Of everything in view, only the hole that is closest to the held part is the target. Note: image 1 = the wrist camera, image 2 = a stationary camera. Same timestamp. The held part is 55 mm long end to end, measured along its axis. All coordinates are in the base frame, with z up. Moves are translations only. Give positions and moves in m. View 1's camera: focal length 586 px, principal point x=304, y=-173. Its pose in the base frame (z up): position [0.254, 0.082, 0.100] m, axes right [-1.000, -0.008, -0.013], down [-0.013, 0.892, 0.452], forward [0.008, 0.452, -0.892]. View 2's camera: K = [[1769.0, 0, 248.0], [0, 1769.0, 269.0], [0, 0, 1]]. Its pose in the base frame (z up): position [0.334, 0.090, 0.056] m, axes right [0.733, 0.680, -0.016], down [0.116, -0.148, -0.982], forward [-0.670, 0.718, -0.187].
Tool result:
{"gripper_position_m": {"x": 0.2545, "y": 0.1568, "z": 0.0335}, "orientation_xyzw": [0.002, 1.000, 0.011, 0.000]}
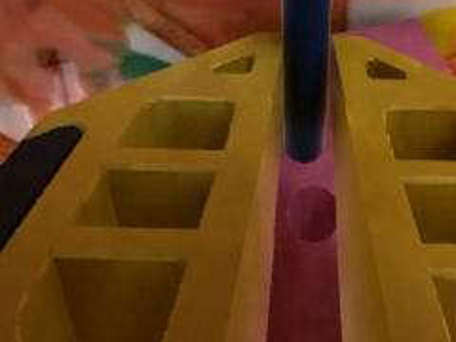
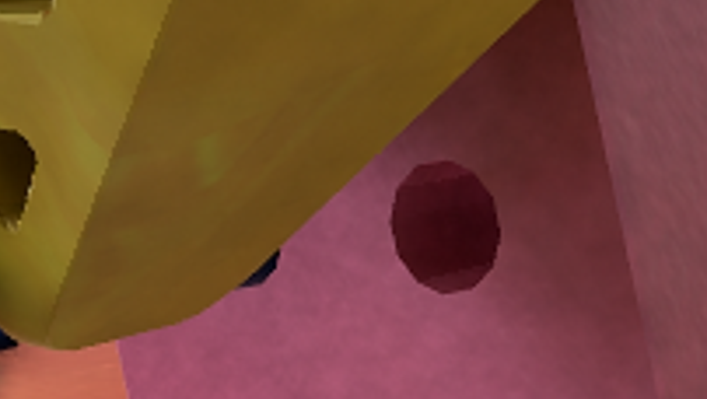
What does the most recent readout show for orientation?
[0.002, 1.000, 0.011, 0.000]
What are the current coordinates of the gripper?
{"x": 0.2545, "y": 0.1568, "z": 0.0335}
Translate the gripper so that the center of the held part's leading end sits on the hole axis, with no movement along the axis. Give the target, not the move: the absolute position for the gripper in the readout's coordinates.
{"x": 0.2526, "y": 0.1568, "z": 0.0307}
